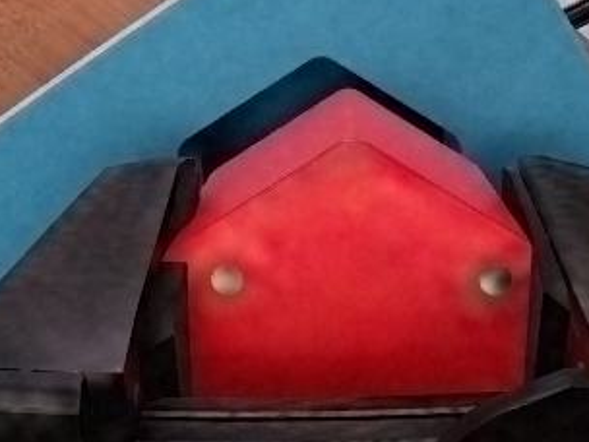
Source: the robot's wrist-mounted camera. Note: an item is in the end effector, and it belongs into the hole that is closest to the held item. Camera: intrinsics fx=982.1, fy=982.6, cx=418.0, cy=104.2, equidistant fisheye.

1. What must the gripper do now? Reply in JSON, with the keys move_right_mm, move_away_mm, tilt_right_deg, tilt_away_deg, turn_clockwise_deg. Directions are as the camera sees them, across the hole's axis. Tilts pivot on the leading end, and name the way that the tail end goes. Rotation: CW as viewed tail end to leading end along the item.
{"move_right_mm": -3.5, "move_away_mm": -2.1, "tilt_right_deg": 0, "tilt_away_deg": 6, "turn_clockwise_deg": 0}
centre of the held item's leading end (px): (350, 247)
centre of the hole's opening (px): (325, 218)
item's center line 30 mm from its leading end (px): (355, 323)
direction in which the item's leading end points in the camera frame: [-0.08, -0.14, 0.99]
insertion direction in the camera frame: [-0.09, -0.24, 0.97]
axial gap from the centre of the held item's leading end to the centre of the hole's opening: 6.1 mm
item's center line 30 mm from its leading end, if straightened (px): (357, 347)
